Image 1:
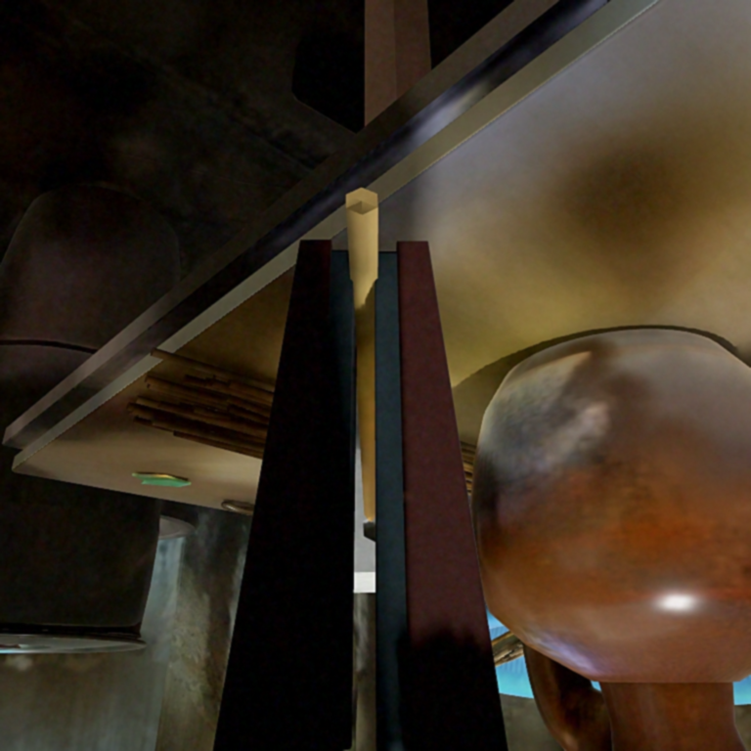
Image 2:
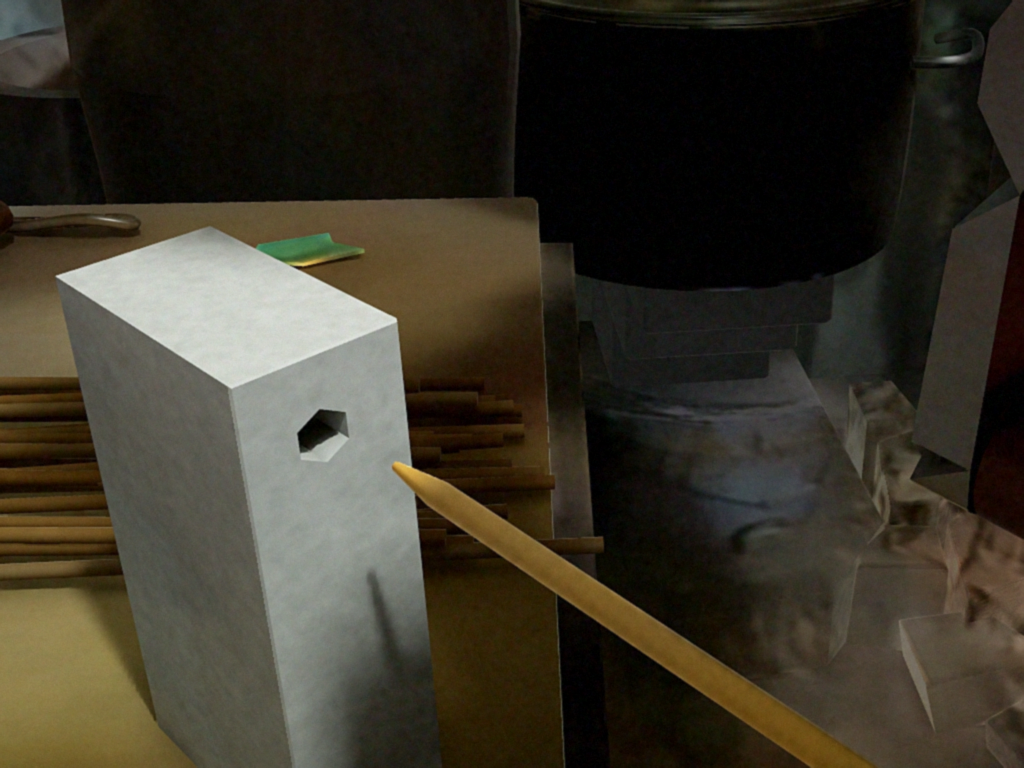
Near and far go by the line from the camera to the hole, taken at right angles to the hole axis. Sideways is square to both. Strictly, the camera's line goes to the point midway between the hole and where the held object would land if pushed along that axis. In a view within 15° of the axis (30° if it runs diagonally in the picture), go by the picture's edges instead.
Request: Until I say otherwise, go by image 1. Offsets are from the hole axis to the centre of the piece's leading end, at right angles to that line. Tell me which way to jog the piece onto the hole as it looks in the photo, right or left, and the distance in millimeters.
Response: Right, 2 millimeters
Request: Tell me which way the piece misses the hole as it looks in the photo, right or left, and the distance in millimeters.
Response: Left, 2 millimeters
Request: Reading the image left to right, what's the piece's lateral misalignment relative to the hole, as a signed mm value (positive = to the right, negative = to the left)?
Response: -2 mm
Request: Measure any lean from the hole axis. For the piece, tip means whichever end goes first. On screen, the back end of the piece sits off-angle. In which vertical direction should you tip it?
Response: Down
